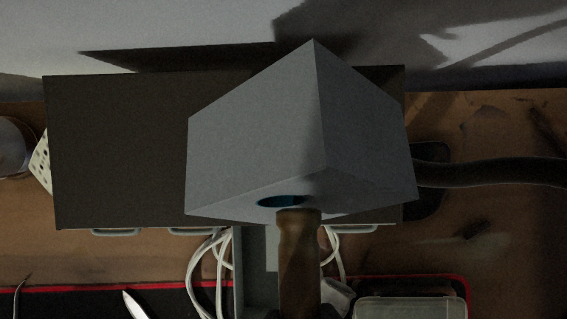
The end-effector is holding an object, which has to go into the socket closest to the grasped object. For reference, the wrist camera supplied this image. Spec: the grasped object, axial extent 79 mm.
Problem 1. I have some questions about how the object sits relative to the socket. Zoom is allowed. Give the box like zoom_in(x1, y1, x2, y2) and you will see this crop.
zoom_in(200, 109, 410, 319)
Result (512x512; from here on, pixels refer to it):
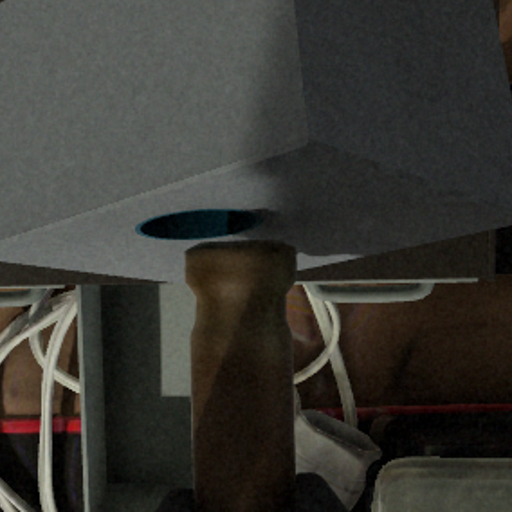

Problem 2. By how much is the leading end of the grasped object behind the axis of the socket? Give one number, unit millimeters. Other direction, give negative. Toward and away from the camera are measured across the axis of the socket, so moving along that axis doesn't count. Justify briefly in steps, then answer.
Leading end at [239, 240], socket at [198, 225]
Gap along the axis ≈ 2.9 mm
Pushed straight in, it lands at [238, 218]
Its miss has a component of 4.2 px toward the viewer
Scale that way ≈ 1.8 px/mm
Offset = 4.2 / 1.8 = 2.3 mm
=> -2.3

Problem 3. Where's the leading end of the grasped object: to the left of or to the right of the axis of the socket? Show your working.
Leading end at [239, 240], socket at [198, 225]
Gap along the axis ≈ 2.9 mm
Pushed straight in, it lands at [238, 218]
Its miss has a component of 39.7 px to the right
Scale that way ≈ 7.49 px/mm
Offset = 39.7 / 7.49 = 5.3 mm
=> Right

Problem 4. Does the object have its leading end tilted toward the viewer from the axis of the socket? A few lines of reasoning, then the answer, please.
If it were straight, the object would be seen about 78° from end-on
It's seen about 88° from end-on
Its tail end leans 88 - 78 = 10° away from the viewer, so its leading end points toward the viewer
=> Yes

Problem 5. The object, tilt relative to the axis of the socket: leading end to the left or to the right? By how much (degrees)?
1° right

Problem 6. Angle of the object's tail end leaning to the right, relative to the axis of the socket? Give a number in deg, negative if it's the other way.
-1

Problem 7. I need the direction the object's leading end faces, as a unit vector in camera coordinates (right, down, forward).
[-0.05, -0.98, 0.17]

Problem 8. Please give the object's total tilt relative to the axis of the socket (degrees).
11
